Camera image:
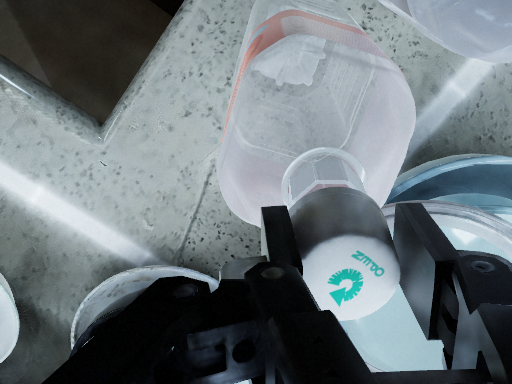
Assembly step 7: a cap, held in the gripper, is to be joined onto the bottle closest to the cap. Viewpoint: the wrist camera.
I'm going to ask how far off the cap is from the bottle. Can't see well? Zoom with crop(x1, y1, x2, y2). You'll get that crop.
crop(180, 80, 380, 280)
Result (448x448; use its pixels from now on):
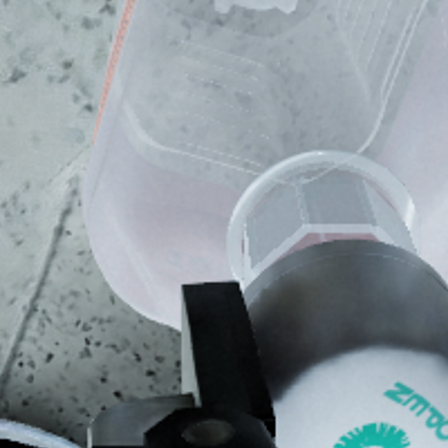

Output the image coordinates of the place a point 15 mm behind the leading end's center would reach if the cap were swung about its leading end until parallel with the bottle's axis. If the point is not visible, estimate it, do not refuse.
[354, 400]

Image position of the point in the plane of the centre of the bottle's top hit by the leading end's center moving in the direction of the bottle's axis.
[327, 278]

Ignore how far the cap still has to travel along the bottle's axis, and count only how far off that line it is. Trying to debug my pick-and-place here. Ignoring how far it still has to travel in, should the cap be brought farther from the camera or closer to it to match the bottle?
Farther

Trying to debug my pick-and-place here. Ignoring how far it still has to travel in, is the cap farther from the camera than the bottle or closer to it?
Closer

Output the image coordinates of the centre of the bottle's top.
[335, 303]

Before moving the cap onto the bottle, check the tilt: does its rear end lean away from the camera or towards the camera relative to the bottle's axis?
away

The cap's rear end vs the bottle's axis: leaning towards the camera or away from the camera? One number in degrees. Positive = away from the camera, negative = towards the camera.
5

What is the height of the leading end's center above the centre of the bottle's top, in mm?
20

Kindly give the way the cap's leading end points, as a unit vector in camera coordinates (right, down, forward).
[-0.04, -0.48, 0.87]
